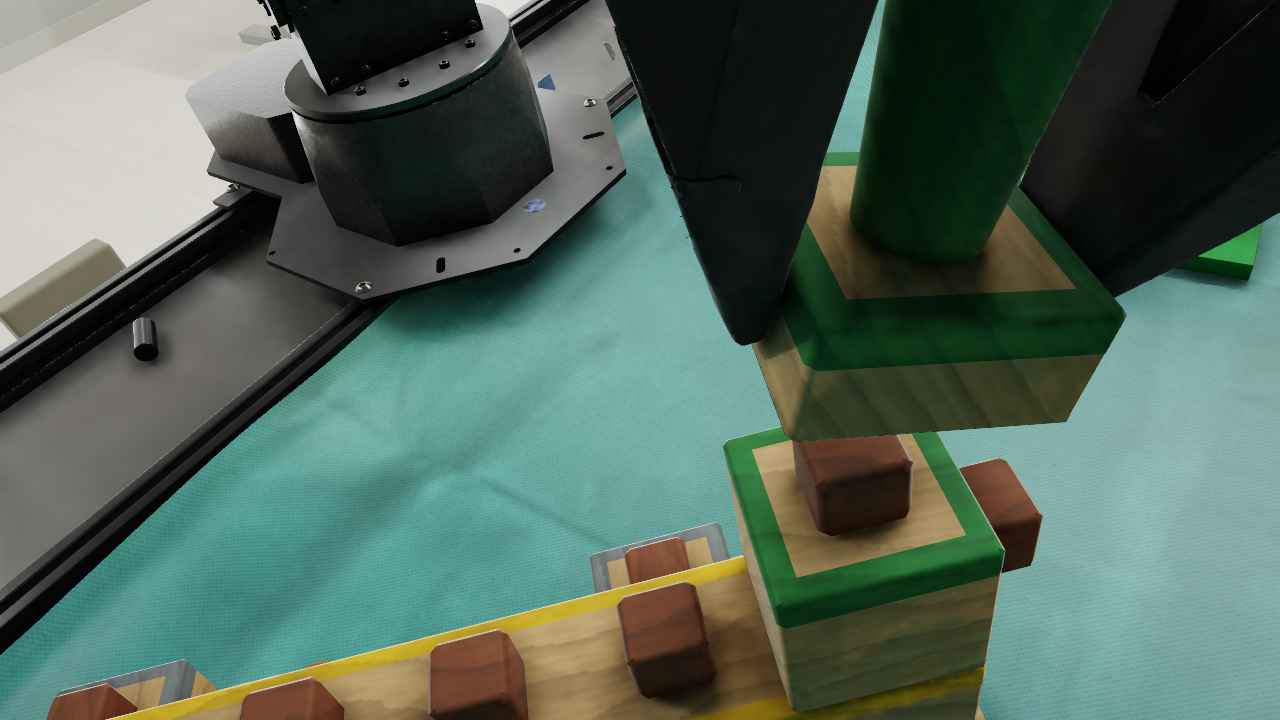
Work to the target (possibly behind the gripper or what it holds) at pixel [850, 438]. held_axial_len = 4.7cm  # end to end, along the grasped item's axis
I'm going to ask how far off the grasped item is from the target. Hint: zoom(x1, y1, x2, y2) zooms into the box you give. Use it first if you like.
zoom(540, 0, 1250, 710)
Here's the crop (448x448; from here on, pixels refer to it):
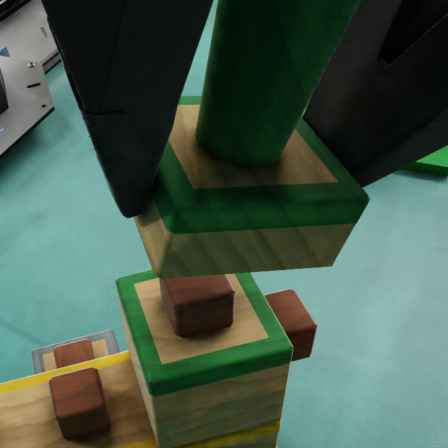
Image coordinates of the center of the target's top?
[195, 276]
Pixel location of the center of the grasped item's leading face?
[214, 213]
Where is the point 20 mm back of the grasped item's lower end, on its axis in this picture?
[245, 119]
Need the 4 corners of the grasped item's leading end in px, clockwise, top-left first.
[112, 165], [258, 159], [335, 270], [155, 283]
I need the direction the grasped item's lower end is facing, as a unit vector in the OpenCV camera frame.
[-0.07, 0.73, 0.68]
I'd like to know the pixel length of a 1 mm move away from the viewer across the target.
3.6
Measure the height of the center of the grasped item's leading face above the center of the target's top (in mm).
21.0 mm
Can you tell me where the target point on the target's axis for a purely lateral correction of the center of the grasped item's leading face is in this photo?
[193, 204]
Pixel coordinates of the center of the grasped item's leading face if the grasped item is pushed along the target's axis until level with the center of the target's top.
[214, 286]
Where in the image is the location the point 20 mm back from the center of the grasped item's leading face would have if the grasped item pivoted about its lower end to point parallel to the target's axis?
[213, 121]
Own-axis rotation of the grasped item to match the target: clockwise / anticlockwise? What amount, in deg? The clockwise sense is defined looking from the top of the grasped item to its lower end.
anticlockwise, 0.9°
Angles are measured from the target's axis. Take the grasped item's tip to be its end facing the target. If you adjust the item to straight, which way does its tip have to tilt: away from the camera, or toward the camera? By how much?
Away from the camera, 3.4 degrees
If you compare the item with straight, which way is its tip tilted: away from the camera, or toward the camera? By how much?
Toward the camera, 3.4 degrees
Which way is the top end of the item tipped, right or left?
It's tipped right.
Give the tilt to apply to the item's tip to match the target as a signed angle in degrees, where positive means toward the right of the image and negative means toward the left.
+14.1°
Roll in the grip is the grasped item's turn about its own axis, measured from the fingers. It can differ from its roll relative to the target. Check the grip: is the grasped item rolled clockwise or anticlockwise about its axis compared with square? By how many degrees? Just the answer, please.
anticlockwise, 0.1°
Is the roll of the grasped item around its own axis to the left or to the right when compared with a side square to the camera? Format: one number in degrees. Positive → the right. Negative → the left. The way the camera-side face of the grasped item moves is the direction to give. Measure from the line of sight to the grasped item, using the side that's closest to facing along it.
31.6
